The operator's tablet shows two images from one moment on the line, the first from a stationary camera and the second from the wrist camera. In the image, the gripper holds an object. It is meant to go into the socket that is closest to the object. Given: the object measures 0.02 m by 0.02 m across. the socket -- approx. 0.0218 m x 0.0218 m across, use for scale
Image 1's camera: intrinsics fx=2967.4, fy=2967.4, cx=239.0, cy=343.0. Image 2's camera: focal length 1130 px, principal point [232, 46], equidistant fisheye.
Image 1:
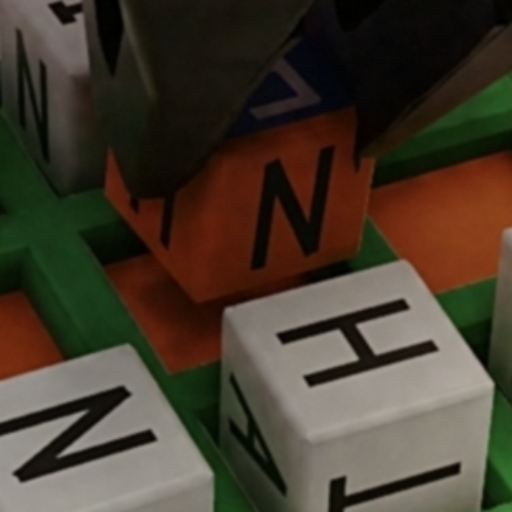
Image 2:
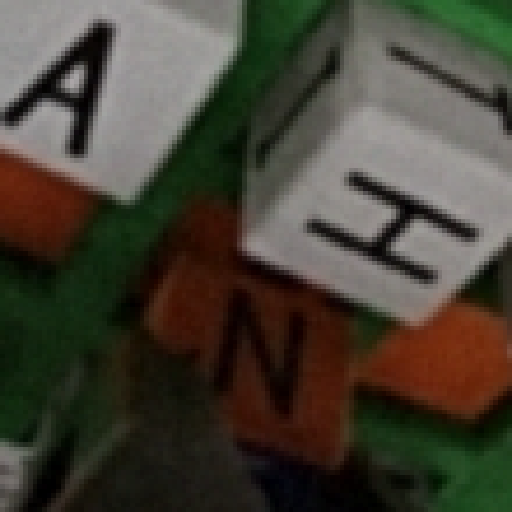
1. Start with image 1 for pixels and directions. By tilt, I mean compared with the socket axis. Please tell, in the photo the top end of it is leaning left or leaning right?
right
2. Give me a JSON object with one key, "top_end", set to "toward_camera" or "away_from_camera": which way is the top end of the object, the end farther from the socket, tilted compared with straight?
{"top_end": "away_from_camera"}
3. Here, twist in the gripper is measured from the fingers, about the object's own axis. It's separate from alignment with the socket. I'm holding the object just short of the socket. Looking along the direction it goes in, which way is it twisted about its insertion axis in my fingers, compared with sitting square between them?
Counterclockwise
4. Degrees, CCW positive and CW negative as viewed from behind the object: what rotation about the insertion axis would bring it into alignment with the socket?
-6°
